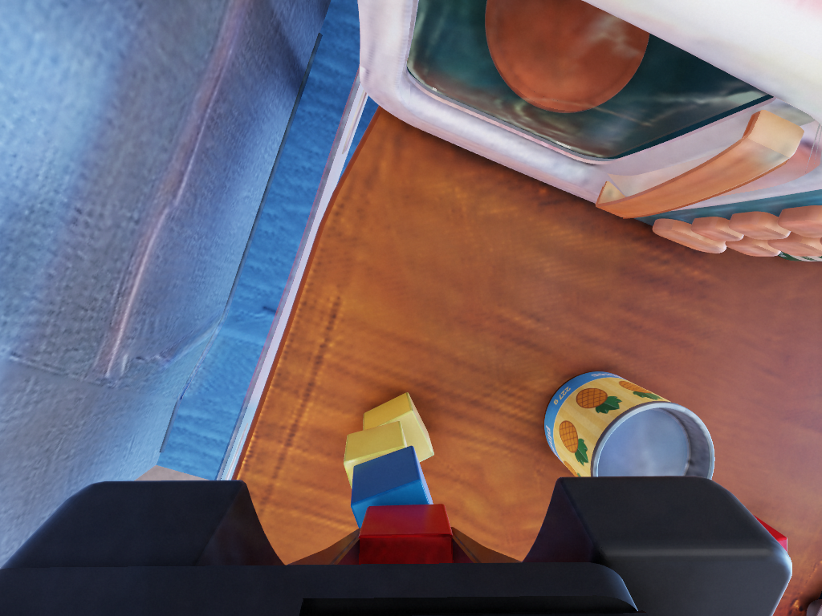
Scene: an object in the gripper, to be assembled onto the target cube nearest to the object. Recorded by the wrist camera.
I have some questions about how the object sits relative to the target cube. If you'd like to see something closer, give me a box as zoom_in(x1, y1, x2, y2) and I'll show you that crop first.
zoom_in(330, 446, 500, 616)
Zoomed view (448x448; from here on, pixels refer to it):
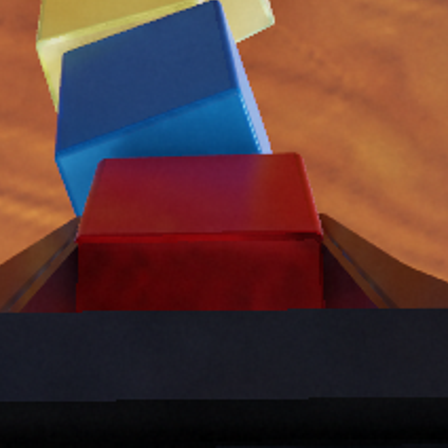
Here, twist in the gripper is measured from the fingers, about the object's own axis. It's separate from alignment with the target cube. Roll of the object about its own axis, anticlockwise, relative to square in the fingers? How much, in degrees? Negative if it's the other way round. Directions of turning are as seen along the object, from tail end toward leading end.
+0.4
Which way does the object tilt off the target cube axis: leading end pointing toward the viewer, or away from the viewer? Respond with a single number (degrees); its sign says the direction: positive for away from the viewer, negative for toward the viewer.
+16.3
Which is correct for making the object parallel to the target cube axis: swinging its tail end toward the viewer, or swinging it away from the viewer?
Away
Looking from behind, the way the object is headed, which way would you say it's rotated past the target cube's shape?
Clockwise.
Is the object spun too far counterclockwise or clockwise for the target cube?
Clockwise
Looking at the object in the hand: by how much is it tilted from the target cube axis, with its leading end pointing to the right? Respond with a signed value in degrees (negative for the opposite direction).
+3.5
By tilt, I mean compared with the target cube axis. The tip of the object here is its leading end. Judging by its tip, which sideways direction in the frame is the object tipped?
Right
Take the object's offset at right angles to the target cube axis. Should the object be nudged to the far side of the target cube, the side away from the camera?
No
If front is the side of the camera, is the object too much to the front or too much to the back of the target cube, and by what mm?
Too much to the back, 4.2 mm.
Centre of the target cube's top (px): (177, 207)
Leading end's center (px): (201, 262)
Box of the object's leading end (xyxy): [96, 151, 310, 376]
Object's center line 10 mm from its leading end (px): (201, 295)
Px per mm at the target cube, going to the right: 6.8
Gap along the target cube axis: 7.0 mm
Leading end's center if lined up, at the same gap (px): (180, 239)
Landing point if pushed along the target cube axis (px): (197, 229)
